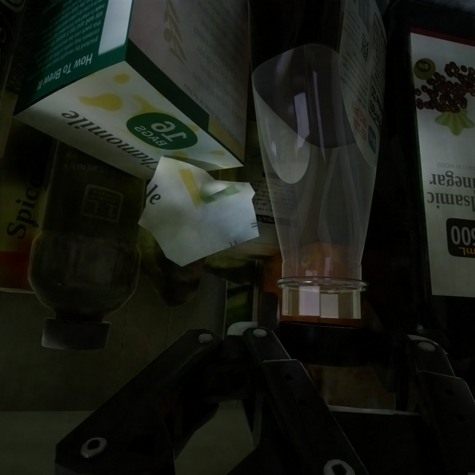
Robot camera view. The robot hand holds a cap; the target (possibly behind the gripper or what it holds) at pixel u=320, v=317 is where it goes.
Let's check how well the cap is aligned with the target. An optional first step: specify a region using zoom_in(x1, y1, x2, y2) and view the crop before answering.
zoom_in(230, 230, 380, 380)
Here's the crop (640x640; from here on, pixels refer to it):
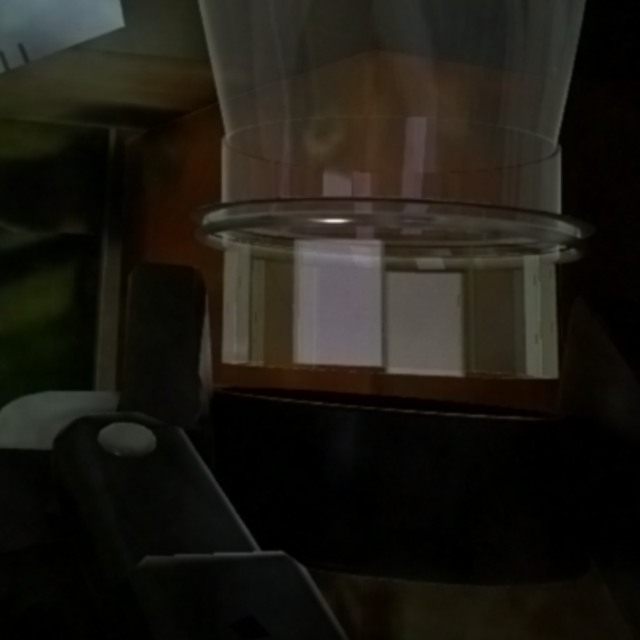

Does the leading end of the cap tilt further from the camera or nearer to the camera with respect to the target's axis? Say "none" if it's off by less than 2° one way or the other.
nearer
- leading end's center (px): (387, 398)
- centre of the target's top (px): (385, 372)
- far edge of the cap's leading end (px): (387, 391)
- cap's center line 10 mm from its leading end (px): (386, 498)
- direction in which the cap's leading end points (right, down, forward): [0.06, -0.98, 0.18]
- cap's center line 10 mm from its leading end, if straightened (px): (386, 499)
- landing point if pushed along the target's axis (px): (387, 373)
